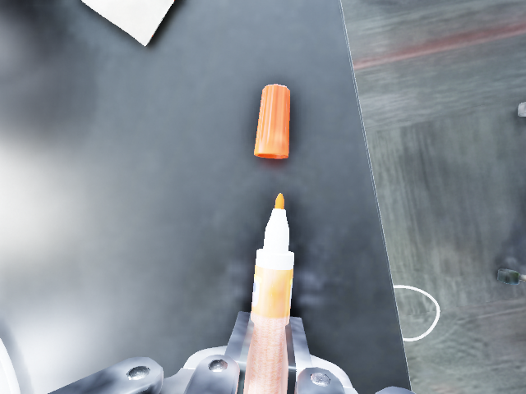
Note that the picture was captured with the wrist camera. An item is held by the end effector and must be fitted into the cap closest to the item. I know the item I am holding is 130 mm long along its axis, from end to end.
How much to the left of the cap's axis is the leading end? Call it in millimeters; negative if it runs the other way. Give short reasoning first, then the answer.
Leading end at (280, 193), cap at (271, 156)
Gap along the axis ≈ 15.0 mm
Pushed straight in, it lands at (283, 158)
Its miss has a component of 12.3 px to the right
Scale that way ≈ 2.37 px/mm
Offset = 12.3 / 2.37 = 5.2 mm
=> -5.2
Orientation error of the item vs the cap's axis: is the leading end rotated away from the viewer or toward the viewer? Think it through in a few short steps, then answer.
Leading end at (280, 193)
50 mm back along its center line: (270, 311)
If it were straight, that would be at (271, 306)
The difference has a component of 5.4 px toward the viewer
At about 1.09 px/mm, that's 5.4 / 1.09 = 5.0 mm
Its tail end leans asin(5.0 / 50) = 6° that way, so its leading end points away from the viewer
=> Away
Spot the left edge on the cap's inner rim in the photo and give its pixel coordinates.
(257, 155)
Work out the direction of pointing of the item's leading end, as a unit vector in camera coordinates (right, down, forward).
[0.09, -0.99, 0.07]
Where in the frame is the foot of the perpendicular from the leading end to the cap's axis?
(268, 192)
